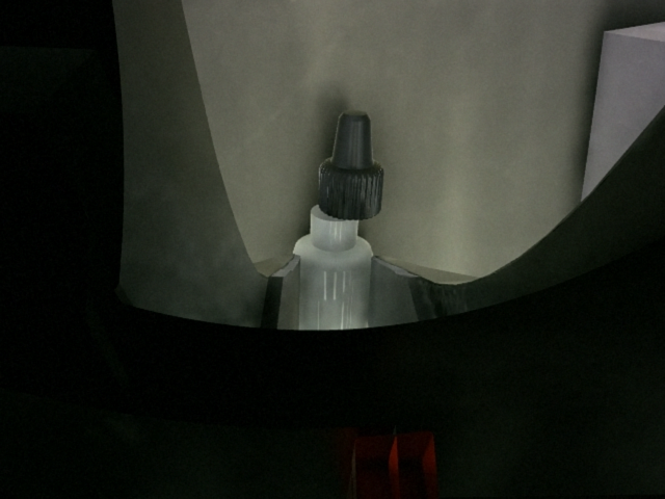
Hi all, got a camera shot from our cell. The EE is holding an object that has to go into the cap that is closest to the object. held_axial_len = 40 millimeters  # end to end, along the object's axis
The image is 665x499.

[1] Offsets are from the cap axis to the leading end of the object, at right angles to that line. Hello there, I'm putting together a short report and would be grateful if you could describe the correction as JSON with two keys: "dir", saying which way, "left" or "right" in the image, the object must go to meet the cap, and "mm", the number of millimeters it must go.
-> {"dir": "right", "mm": 3.6}

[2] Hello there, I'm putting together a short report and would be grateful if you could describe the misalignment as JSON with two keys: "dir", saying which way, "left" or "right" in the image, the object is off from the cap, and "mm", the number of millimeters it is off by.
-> {"dir": "left", "mm": 3.6}

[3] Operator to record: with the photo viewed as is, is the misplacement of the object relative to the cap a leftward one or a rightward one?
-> Leftward

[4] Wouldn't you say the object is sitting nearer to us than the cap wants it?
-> Yes

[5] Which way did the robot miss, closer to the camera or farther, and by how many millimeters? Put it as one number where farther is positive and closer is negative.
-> -1.9 mm

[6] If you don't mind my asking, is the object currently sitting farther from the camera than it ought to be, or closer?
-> closer

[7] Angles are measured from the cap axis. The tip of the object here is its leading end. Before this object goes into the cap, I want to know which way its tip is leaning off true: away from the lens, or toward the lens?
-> Away from the lens

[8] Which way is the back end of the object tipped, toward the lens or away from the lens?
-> Toward the lens

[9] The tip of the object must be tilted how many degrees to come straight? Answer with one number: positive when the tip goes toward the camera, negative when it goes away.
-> +2°
